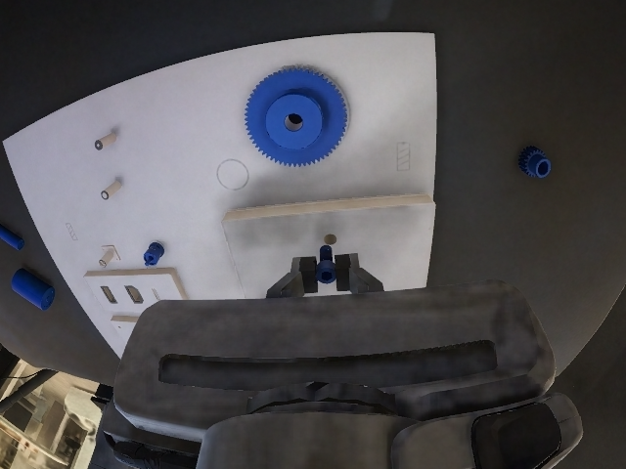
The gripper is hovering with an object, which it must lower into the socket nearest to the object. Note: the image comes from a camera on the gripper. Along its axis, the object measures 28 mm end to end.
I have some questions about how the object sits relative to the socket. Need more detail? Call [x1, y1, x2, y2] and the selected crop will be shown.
[280, 220, 380, 320]
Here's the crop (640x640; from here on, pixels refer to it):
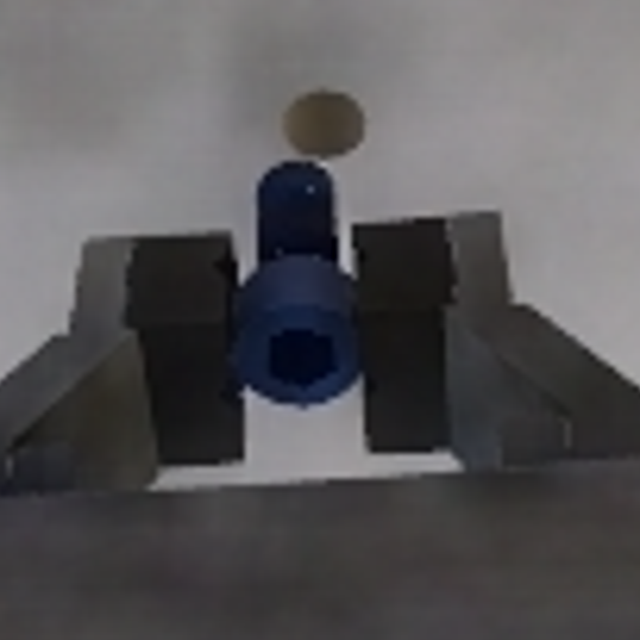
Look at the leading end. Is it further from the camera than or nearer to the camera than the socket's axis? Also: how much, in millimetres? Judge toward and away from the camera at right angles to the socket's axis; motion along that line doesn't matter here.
2 mm further
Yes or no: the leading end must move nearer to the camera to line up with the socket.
Yes
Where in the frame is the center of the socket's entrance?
(324, 125)
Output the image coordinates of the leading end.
(296, 188)
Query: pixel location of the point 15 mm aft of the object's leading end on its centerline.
(295, 274)
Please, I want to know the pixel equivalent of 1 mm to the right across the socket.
9.1
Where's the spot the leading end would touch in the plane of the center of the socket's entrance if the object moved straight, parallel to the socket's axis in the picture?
(295, 138)
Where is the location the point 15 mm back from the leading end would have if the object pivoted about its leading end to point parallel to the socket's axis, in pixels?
(297, 273)
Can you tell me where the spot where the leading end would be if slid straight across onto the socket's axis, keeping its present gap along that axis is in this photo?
(326, 175)
